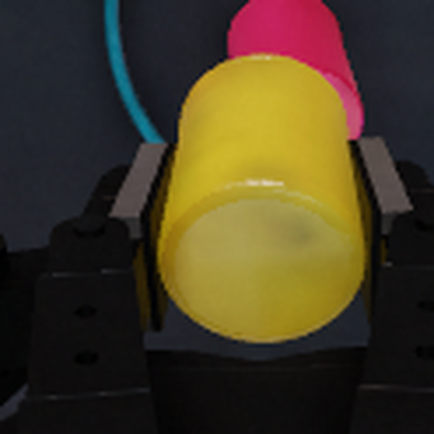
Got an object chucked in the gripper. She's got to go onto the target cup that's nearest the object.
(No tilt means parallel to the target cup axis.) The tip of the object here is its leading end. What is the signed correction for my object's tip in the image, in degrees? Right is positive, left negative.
-3°
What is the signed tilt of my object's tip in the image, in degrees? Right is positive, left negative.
3°
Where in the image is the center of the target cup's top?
(302, 125)
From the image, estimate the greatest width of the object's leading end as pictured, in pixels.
168 px
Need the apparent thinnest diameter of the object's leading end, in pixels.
149 px
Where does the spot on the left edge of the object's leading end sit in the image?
(181, 142)
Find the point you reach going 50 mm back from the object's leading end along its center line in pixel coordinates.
(261, 267)
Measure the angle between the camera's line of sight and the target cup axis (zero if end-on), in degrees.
26 deg
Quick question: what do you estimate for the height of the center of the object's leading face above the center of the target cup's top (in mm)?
3 mm
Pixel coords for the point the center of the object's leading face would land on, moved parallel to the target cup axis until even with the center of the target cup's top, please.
(263, 127)
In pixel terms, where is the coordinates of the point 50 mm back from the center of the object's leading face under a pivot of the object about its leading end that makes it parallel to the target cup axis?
(279, 265)
